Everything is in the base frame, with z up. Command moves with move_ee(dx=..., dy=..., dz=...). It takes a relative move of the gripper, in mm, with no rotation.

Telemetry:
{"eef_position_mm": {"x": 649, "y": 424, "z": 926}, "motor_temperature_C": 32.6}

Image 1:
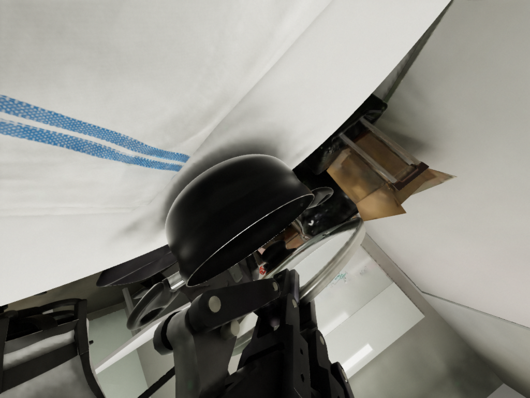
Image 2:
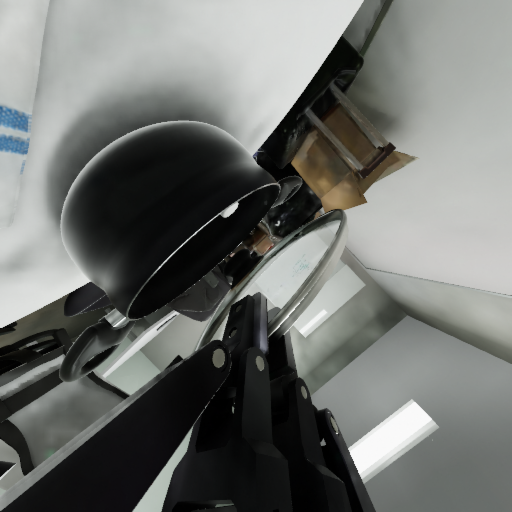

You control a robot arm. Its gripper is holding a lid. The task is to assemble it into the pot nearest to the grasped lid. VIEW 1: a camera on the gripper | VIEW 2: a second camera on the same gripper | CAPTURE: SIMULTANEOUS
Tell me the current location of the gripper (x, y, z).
{"x": 649, "y": 424, "z": 926}
